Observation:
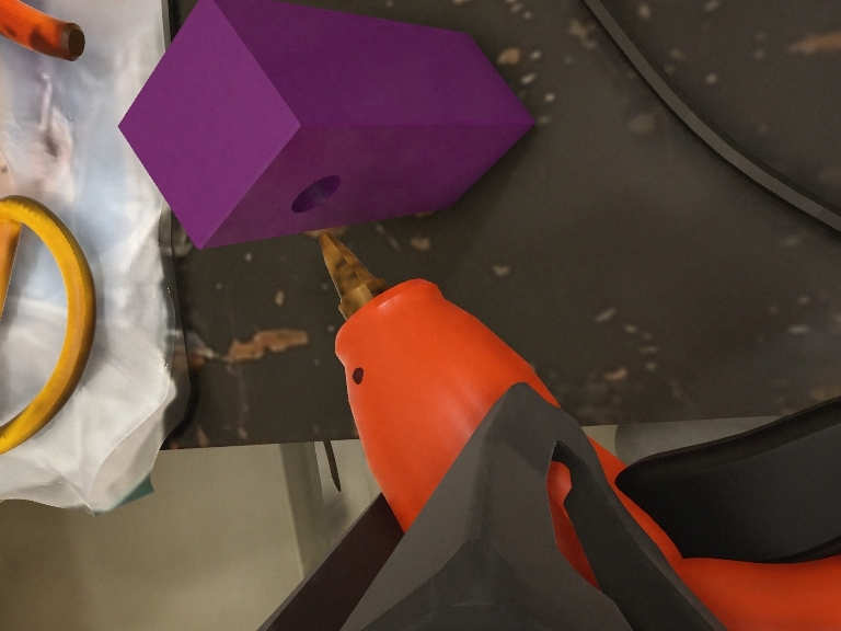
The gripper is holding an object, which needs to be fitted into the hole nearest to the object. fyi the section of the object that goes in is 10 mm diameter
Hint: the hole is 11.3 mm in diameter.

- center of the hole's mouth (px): (316, 194)
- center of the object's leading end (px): (324, 235)
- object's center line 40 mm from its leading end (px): (437, 412)
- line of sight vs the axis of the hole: 68.9°
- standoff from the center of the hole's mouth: 8.7 mm
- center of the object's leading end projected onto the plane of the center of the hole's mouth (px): (299, 200)
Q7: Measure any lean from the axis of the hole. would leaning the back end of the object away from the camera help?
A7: yes
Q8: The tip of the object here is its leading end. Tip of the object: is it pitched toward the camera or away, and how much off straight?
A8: Away, 4.4°
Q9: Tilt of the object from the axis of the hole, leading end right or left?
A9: right
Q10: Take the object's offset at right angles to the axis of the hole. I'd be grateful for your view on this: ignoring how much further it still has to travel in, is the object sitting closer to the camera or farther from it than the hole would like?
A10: closer
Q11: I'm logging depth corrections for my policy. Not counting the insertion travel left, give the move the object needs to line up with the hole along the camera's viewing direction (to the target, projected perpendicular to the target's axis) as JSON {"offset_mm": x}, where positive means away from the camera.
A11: {"offset_mm": 2.5}
